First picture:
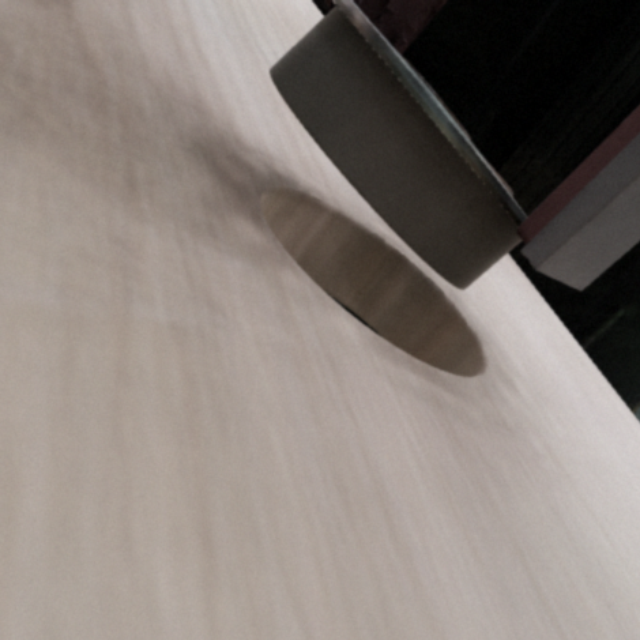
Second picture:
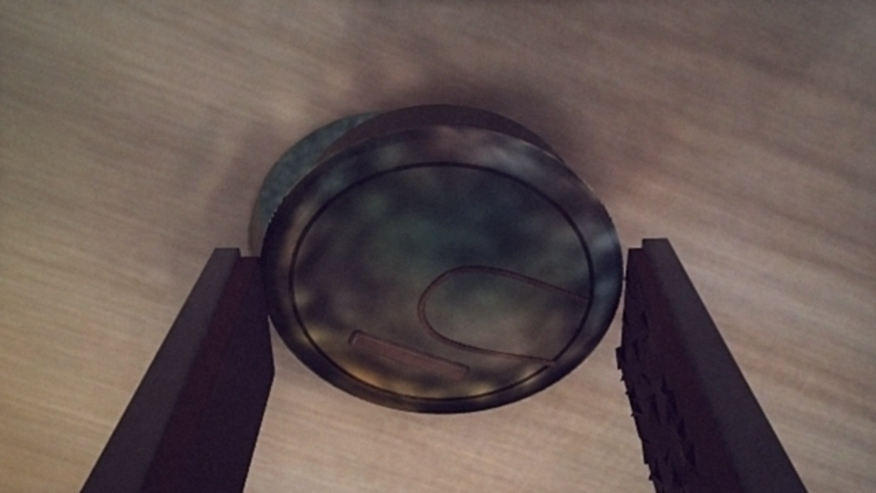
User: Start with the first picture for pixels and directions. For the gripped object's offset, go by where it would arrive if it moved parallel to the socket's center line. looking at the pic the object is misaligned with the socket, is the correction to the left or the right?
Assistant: to the right
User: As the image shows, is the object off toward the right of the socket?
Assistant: No
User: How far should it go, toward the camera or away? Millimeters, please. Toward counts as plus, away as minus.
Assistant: -2.1 mm
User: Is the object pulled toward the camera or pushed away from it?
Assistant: pulled
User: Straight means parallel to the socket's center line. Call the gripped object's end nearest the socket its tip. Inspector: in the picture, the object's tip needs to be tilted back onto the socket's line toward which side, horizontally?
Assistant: Right
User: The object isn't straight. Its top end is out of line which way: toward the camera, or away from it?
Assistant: away
